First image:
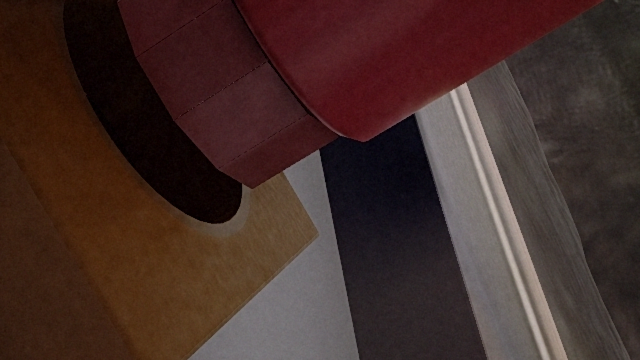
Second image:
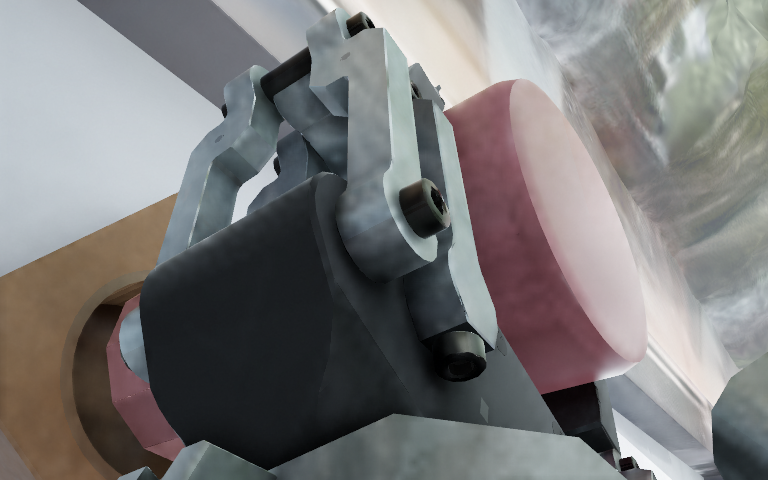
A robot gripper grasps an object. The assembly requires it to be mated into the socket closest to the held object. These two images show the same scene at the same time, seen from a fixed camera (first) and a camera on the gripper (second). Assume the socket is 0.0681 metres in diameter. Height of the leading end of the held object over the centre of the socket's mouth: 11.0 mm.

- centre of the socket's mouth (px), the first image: (159, 100)
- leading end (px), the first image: (198, 79)
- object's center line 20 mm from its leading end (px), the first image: (265, 36)
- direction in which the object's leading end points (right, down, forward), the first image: [-0.83, 0.49, 0.26]
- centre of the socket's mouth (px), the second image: (172, 378)
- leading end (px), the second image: (194, 368)
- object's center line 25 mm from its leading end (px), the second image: (247, 347)
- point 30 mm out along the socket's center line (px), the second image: (235, 358)
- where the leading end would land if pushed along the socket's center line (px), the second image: (172, 375)
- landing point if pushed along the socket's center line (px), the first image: (162, 102)
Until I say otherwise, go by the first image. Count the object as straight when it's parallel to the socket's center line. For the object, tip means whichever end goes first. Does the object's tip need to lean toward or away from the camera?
It needs to lean away from the camera.
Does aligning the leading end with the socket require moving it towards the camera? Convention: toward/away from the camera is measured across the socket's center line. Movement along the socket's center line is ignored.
yes
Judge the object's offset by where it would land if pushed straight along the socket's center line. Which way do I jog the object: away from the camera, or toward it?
toward
